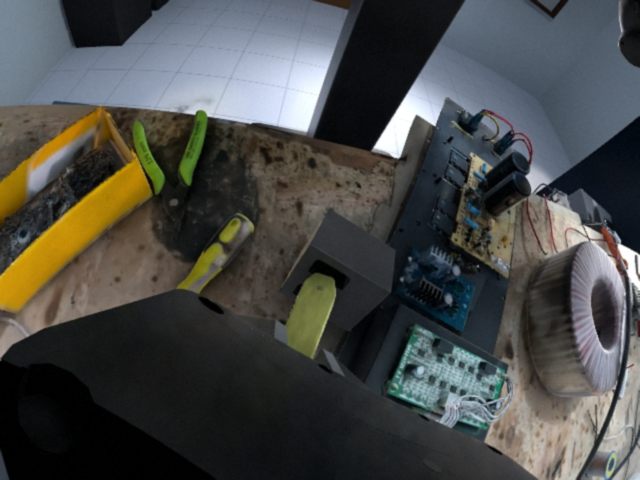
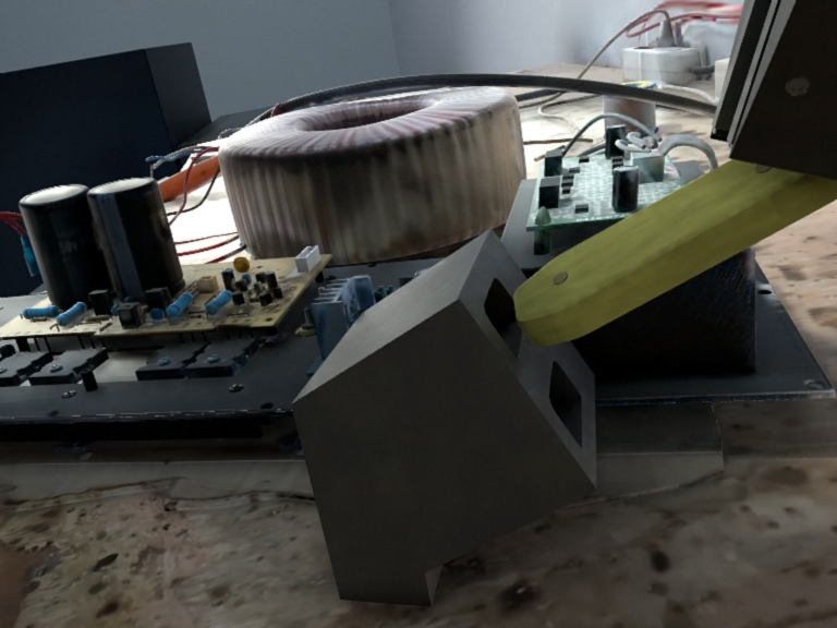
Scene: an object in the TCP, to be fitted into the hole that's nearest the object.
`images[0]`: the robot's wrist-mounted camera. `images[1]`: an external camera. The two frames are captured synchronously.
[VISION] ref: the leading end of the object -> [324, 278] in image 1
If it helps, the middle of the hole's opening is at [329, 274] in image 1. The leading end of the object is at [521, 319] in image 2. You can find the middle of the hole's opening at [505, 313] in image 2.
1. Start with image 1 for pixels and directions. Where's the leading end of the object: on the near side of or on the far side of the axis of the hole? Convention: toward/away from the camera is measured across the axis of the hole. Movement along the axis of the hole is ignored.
Far side
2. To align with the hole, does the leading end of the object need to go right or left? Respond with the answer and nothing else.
Right
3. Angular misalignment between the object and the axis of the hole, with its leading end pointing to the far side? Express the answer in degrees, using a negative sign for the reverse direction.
-3
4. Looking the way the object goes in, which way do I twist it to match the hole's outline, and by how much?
Clockwise, 19°
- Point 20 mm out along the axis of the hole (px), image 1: [321, 296]
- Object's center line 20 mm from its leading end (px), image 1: [314, 301]
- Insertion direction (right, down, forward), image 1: [0.26, -0.53, 0.80]
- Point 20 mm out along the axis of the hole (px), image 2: [578, 269]
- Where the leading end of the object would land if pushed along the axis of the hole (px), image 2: [510, 325]
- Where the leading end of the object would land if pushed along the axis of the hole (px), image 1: [325, 275]
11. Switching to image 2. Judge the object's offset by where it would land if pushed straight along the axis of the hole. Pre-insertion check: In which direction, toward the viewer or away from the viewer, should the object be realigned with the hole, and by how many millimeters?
Away from the viewer, 1.2 mm
